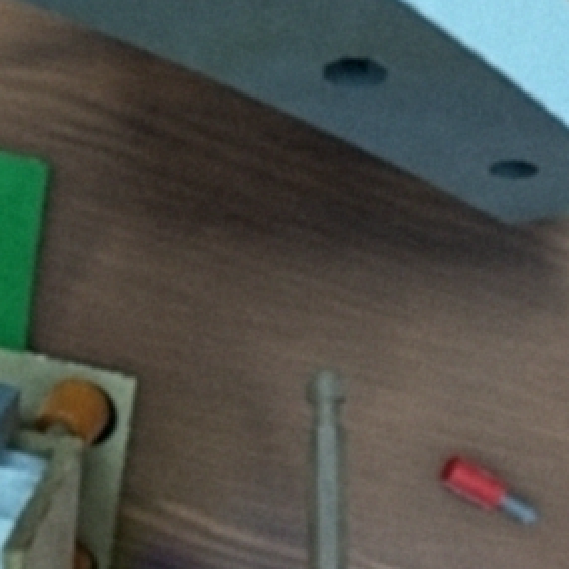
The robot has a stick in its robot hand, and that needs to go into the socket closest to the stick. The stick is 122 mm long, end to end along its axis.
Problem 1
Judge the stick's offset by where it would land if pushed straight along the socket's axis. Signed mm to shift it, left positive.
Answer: -3 mm
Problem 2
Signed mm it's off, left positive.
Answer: 3 mm
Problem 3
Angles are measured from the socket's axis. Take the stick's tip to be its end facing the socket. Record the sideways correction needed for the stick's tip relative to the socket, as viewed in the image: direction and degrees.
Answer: Right, 3.1°
